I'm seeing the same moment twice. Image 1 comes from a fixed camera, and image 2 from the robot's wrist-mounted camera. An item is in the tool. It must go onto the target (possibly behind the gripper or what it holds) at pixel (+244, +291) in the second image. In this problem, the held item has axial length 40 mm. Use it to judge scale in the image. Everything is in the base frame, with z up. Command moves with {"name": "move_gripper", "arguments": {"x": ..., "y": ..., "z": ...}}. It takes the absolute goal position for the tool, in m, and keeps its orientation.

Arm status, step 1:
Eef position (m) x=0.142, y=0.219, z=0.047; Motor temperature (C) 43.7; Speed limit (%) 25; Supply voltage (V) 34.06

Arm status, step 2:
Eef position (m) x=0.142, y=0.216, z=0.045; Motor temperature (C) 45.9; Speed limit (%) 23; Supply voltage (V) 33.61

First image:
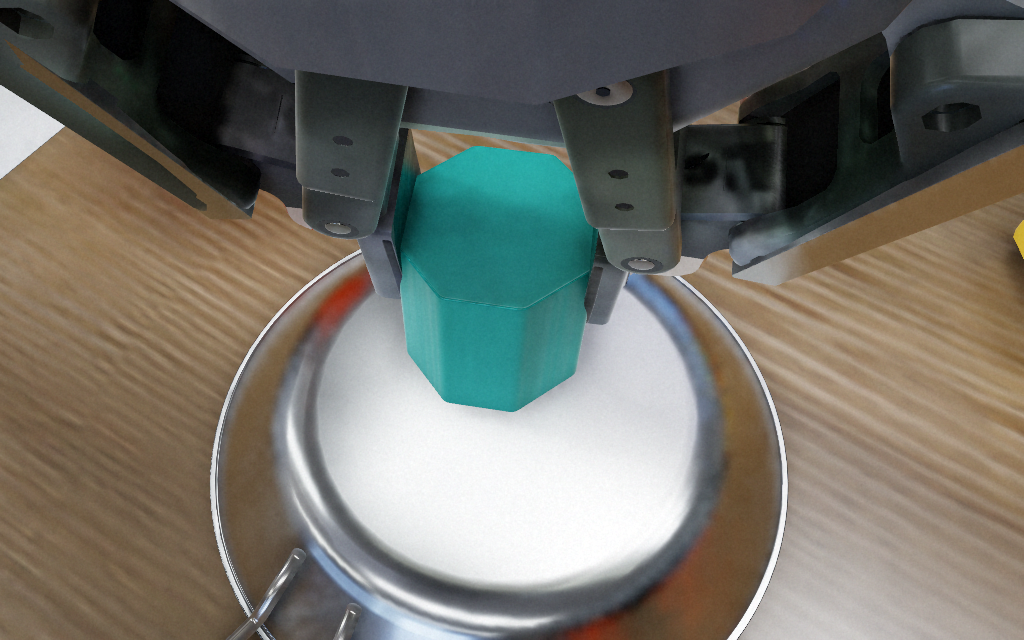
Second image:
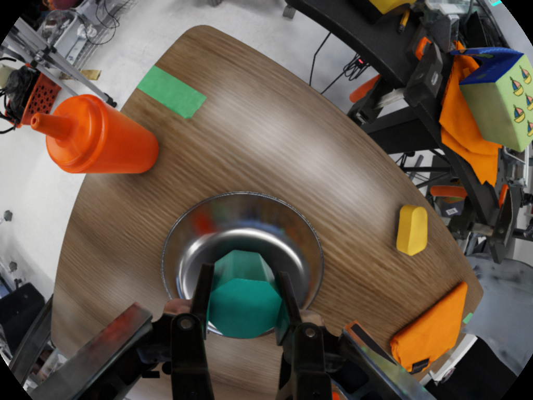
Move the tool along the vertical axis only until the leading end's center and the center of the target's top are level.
{"name": "move_gripper", "arguments": {"x": 0.142, "y": 0.216, "z": 0.042}}

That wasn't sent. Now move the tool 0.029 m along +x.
{"name": "move_gripper", "arguments": {"x": 0.171, "y": 0.216, "z": 0.045}}
